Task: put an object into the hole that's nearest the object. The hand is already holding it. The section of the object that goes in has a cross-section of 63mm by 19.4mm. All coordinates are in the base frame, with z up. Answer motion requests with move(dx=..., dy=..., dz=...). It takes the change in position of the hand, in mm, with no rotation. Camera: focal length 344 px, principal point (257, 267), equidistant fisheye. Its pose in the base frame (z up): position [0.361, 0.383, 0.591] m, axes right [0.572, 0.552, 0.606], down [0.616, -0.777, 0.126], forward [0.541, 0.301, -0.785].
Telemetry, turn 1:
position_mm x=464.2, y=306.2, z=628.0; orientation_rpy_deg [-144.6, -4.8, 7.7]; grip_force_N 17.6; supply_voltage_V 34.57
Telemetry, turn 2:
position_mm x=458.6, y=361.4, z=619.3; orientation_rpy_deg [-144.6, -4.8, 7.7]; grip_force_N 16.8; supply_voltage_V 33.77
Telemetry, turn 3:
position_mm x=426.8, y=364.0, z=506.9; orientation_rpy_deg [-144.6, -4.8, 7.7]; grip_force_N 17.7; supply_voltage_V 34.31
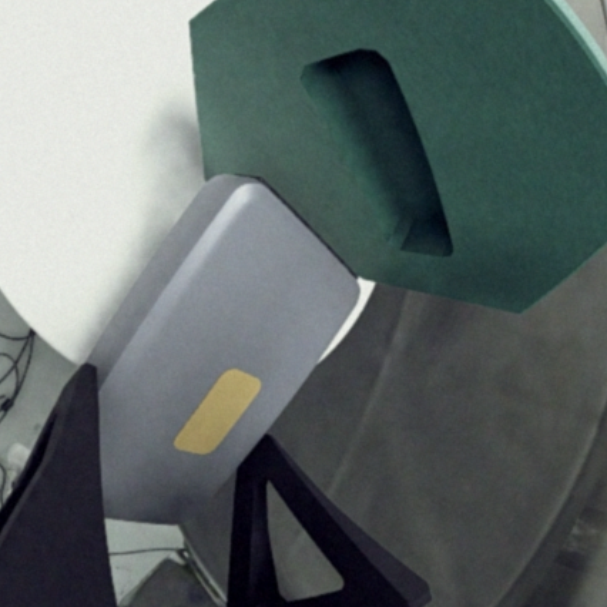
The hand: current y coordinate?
364.0 mm
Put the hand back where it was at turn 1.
move(dx=37.4, dy=-57.8, dz=121.1)
